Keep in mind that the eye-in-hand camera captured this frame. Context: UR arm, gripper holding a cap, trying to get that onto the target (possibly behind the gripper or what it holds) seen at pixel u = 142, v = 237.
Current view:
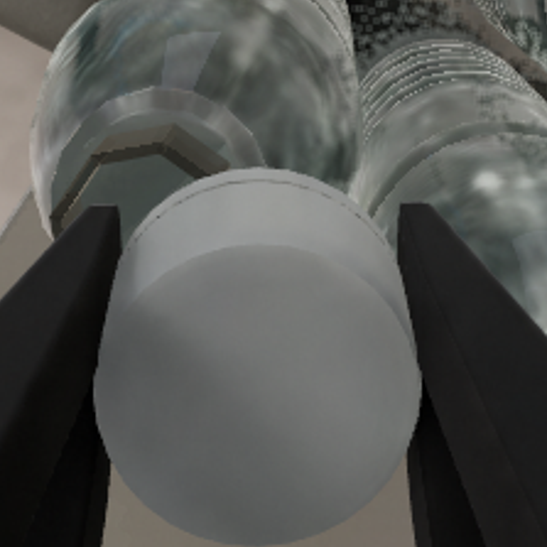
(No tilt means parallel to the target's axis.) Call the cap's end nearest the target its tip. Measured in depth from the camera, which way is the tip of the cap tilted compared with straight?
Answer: Toward the camera
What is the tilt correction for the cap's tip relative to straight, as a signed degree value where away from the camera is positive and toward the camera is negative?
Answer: +9°
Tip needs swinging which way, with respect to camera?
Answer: Away from the camera.
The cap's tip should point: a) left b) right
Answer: b
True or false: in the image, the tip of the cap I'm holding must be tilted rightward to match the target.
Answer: True
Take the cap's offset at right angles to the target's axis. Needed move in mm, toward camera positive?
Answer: -7.0 mm
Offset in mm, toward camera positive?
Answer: 7.0 mm
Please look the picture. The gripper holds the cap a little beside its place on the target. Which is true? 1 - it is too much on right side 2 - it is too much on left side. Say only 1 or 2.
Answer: 1
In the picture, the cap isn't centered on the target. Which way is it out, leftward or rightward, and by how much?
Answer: Rightward, 14.1 mm
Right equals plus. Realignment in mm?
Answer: -14.1 mm
